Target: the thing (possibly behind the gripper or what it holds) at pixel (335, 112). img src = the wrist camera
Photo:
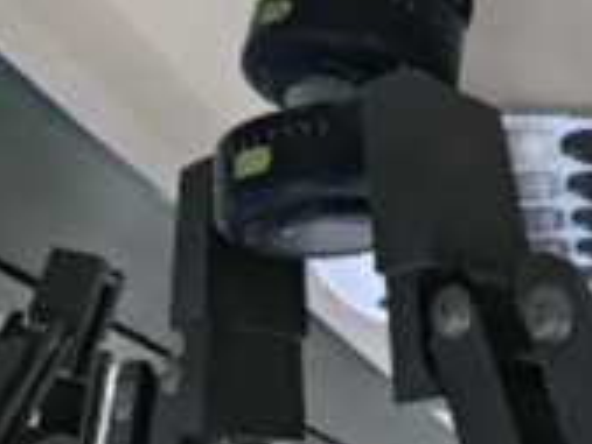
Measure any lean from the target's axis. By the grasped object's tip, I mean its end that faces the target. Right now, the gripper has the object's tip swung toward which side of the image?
Left
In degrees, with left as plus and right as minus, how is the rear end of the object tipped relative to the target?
-16°
